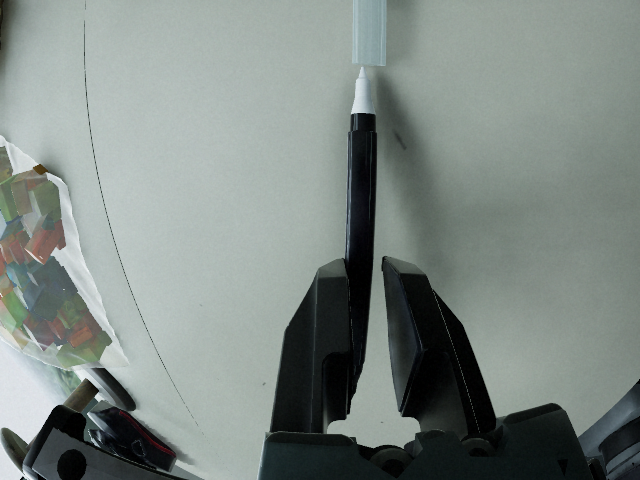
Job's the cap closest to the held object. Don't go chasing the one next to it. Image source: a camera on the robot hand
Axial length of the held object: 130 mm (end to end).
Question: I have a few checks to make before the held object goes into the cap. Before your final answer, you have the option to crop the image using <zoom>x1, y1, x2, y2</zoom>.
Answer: <zoom>290, 50, 400, 160</zoom>
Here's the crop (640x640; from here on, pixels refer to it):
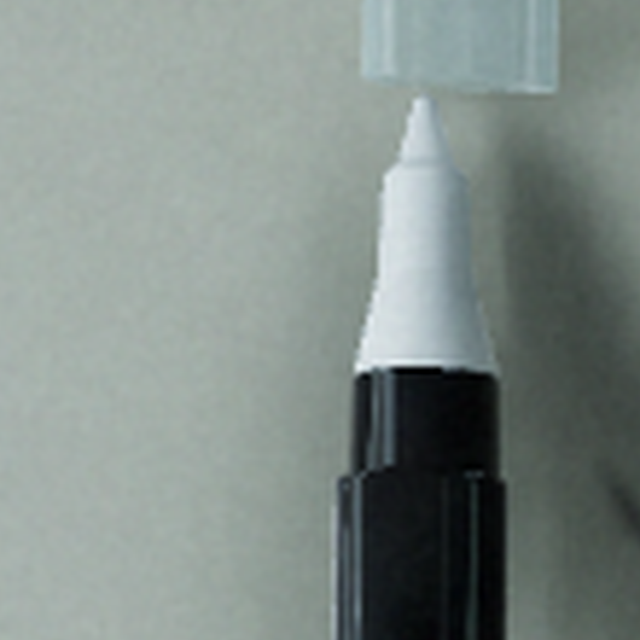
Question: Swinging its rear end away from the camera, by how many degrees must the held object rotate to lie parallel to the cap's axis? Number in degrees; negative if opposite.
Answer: 17
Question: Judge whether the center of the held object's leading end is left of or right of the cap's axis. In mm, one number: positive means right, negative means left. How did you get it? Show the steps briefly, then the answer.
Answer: Leading end at [425, 94], cap at [461, 85]
Gap along the axis ≈ 0.5 mm
Pushed straight in, it lands at [425, 85]
Its miss has a component of 35.7 px left
Scale that way ≈ 17.75 px/mm
Offset = 35.7 / 17.75 = 2.0 mm
Final answer: -2.0
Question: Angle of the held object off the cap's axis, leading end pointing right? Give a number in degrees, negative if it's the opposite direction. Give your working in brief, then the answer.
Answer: Leading end at [425, 94]
20 mm back along its center line: [426, 424]
If it were straight, that would be at [416, 425]
The difference has a component of 10.3 px right
At about 17.37 px/mm, that's 10.3 / 17.37 = 0.6 mm
Its rear end leans asin(0.6 / 20) = 2° that way, so its leading end points left
Final answer: -2
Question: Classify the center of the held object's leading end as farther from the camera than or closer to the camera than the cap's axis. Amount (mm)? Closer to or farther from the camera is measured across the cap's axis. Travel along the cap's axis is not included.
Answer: Can't tell exactly from this view: somewhere between 15.0 mm closer and 8.0 mm farther. A closer look or another angle would help.
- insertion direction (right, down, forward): [0.00, -0.87, -0.50]
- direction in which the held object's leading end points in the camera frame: [0.01, -0.97, -0.23]
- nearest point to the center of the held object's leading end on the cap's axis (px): [461, 93]
